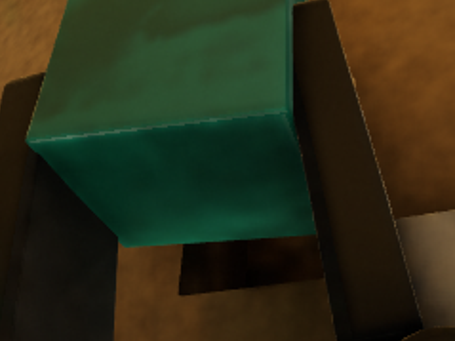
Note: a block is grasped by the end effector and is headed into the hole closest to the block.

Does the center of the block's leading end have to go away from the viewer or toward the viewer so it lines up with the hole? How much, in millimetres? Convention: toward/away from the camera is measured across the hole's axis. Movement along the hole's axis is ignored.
3 mm toward
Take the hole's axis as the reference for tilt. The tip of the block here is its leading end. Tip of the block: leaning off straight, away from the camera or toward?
Away
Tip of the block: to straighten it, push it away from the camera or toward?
Toward
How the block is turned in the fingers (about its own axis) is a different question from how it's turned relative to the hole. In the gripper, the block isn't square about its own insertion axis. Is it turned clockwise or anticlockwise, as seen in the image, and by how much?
clockwise, 8°
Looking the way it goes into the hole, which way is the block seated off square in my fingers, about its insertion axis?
Clockwise
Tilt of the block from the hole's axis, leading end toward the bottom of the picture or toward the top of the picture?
Down
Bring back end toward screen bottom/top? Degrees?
Toward screen bottom, 16°
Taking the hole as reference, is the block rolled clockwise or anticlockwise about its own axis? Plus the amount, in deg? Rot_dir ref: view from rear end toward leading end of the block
3° anticlockwise
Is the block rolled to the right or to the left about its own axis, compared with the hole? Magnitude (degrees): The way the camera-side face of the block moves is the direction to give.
3° right
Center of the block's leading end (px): (231, 151)
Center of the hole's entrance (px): (266, 185)
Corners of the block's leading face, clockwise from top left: (150, 87), (328, 63), (337, 235), (122, 249)
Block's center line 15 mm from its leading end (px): (197, 89)
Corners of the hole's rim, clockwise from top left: (196, 123), (354, 75), (364, 273), (177, 296)
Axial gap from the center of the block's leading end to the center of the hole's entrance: 7 mm
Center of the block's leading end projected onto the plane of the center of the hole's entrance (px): (259, 170)
